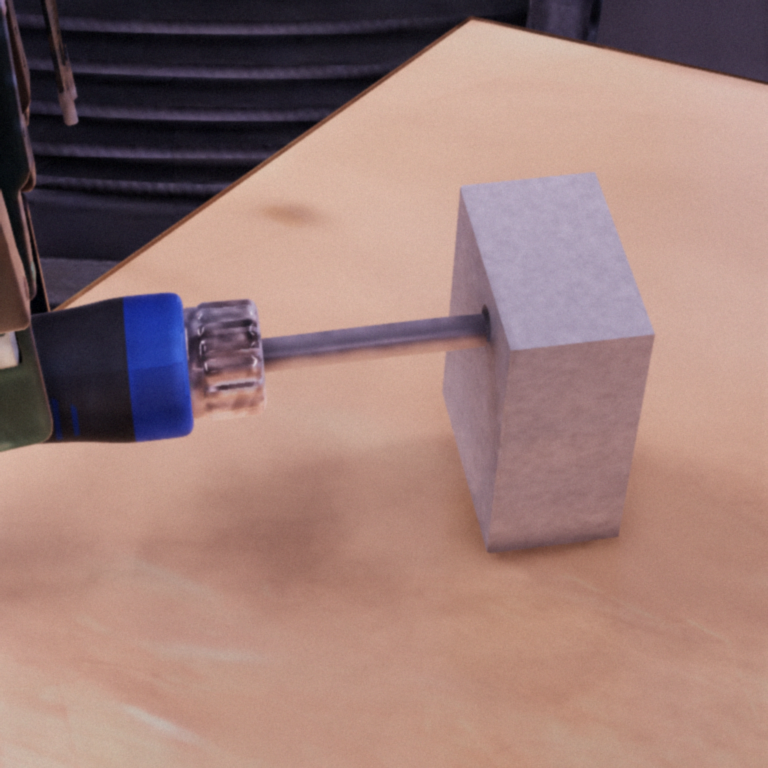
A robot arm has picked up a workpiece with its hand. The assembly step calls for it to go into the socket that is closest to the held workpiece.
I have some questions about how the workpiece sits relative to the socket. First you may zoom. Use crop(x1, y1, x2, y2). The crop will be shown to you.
crop(340, 250, 510, 420)
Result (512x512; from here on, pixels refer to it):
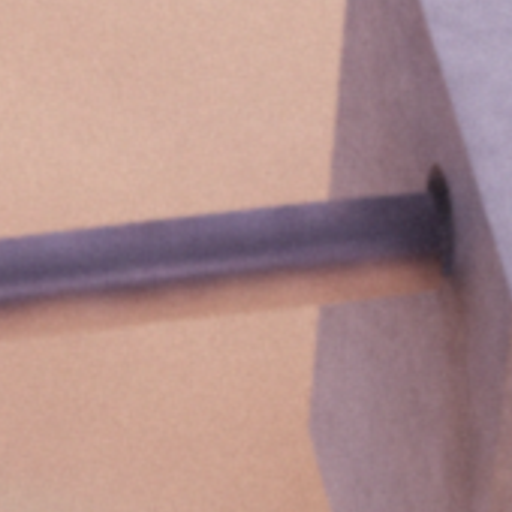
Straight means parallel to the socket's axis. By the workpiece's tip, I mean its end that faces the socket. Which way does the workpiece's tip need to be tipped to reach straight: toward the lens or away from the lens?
Away from the lens, by 5°.
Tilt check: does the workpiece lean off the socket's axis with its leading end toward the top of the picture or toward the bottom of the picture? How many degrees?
0°
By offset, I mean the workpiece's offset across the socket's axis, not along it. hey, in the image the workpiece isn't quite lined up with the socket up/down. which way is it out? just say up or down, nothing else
down
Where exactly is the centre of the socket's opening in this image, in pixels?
[440, 220]
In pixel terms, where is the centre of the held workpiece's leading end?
[435, 240]
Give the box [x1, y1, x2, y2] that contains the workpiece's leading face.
[427, 191, 443, 290]
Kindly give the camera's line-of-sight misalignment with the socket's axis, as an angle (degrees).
78
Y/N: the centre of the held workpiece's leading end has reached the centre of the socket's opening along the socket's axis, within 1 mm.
yes
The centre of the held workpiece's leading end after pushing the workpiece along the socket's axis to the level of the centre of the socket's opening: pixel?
[444, 239]
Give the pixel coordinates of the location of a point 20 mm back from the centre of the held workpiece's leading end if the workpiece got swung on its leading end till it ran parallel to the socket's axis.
[183, 269]
